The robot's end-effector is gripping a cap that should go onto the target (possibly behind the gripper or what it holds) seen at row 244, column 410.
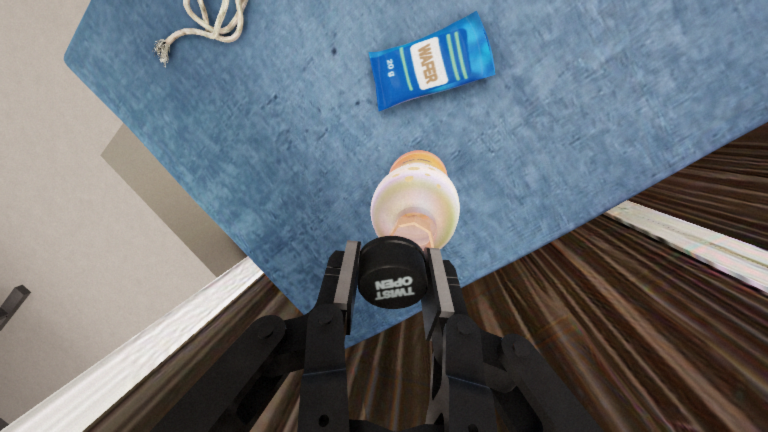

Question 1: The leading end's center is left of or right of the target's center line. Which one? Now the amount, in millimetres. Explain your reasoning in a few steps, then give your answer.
Leading end at [391, 260], target at [410, 244]
Gap along the axis ≈ 25.2 mm
Pushed straight on, it lands at [397, 240]
Its miss has a component of 13.7 px left
Scale that way ≈ 1.73 px/mm
Offset = 13.7 / 1.73 = 7.9 mm
Final answer: left, 7.9 mm

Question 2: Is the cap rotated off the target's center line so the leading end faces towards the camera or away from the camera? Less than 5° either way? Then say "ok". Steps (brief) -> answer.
If it were straight, the cap would be seen about 29° from end-on
It's seen about 46° from end-on
Its back end leans 46 - 29 = 17° away from the camera, so its leading end points towards the camera
Final answer: towards

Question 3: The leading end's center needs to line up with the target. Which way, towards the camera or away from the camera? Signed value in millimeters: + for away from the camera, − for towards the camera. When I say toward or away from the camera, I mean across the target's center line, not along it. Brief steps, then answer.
Leading end at [391, 260], target at [410, 244]
Gap along the axis ≈ 25.2 mm
Pushed straight on, it lands at [397, 240]
Its miss has a component of 1.0 px towards the camera
Scale that way ≈ 1.57 px/mm
Offset = 1.0 / 1.57 = 0.6 mm
Final answer: +0.6

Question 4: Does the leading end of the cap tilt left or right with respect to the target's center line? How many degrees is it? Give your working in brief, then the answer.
Leading end at [391, 260]
10 mm back along its center line: [391, 276]
If it were straight, that would be at [388, 271]
The difference has a component of 3.9 px right
At about 2.19 px/mm, that's 3.9 / 2.19 = 1.8 mm
Its back end leans asin(1.8 / 10) = 10° that way, so its leading end points left
Final answer: left, 10°
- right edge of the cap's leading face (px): [424, 263]
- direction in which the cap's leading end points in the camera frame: [0.02, -0.60, 0.80]
